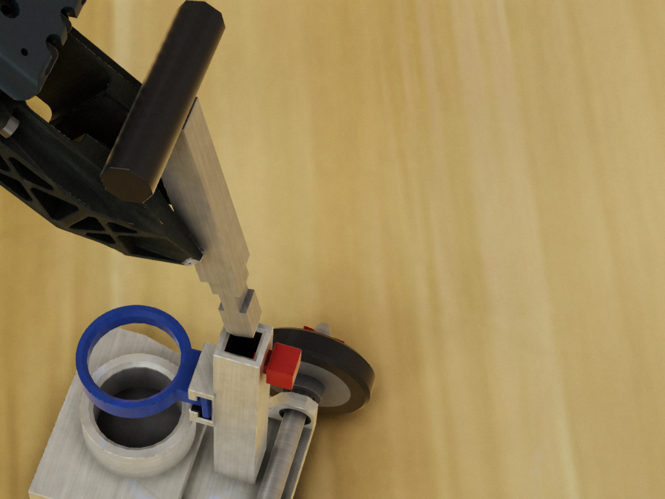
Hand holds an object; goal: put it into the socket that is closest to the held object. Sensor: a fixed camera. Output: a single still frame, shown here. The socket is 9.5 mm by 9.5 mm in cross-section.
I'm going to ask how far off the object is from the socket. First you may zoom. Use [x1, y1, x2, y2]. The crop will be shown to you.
[170, 260, 310, 400]
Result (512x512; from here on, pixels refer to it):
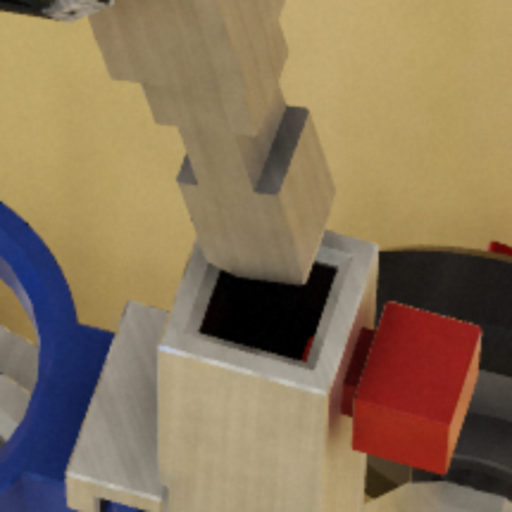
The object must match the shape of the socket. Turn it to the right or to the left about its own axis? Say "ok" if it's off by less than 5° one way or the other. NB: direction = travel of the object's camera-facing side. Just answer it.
ok
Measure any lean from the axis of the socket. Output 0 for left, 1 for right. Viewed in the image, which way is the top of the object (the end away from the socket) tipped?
0
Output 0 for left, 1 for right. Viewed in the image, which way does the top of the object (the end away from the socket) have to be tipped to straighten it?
1
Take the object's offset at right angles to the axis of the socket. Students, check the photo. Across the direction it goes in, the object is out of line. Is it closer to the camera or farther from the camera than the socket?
Farther
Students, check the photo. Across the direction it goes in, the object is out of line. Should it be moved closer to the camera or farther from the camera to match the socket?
Closer
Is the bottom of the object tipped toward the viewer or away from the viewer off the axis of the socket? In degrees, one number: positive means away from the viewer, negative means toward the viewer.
-9
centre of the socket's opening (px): [268, 294]
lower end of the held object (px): [280, 252]
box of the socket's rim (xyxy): [191, 226, 344, 363]
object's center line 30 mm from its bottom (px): [203, 33]
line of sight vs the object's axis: 38°
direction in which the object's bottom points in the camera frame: [0.17, 0.62, 0.77]
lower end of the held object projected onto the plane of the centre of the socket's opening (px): [280, 268]
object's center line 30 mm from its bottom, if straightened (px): [286, 80]
